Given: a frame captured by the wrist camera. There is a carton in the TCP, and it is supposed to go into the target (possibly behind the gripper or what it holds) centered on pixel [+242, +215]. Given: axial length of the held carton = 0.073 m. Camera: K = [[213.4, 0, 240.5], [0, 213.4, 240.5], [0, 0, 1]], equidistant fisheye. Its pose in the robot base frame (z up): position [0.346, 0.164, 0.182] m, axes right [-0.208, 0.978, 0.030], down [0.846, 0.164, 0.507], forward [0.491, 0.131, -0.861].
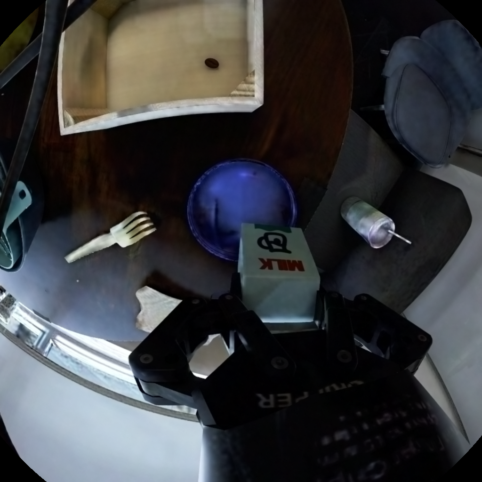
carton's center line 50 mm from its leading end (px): (274, 293)
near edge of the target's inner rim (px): (230, 162)
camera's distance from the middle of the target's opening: 18.1 cm
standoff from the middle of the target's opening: 7.3 mm
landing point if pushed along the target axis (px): (266, 243)
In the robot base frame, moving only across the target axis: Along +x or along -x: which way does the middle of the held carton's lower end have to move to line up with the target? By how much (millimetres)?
-x, 22.5 mm
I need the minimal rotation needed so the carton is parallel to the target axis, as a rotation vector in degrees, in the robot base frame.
[0, -9, 0]
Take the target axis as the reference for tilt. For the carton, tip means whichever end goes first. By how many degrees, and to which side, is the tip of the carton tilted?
4° to the right
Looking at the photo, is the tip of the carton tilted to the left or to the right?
To the right.
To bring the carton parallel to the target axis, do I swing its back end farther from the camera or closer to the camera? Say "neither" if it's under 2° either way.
closer
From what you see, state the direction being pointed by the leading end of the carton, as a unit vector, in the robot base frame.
[-0.16, 0.00, -0.99]
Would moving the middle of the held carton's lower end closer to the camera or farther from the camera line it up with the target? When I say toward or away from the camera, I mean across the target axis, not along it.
closer
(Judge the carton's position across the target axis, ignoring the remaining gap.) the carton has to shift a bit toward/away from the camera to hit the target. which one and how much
toward, 31.6 mm
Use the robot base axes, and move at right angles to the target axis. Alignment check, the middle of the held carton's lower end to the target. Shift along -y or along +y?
-y
